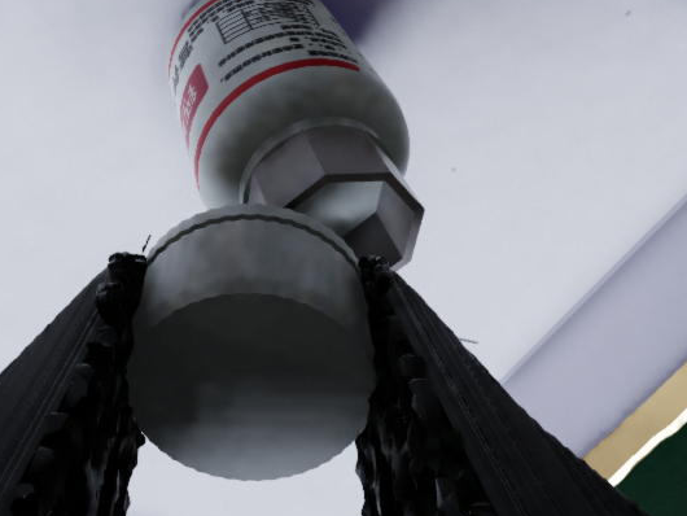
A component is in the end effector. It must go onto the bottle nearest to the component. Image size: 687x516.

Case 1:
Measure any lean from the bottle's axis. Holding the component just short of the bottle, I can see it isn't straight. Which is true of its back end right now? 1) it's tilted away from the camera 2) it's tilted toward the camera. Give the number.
2
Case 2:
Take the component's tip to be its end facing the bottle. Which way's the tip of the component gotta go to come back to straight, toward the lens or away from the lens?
Toward
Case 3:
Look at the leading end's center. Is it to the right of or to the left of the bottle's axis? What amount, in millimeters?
15 mm left
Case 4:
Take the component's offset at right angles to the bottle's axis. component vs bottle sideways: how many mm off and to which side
15 mm, left
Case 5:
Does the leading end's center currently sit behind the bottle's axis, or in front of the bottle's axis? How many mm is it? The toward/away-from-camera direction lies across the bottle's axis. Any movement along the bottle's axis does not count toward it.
5 mm in front
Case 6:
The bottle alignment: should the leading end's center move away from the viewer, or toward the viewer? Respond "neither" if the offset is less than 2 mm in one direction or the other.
away
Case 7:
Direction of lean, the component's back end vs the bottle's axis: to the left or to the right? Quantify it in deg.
11° left
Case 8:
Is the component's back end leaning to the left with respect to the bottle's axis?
yes
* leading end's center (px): (251, 300)
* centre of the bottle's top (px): (344, 239)
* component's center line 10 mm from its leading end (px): (250, 357)
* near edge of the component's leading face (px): (213, 205)
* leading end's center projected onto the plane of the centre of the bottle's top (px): (237, 255)
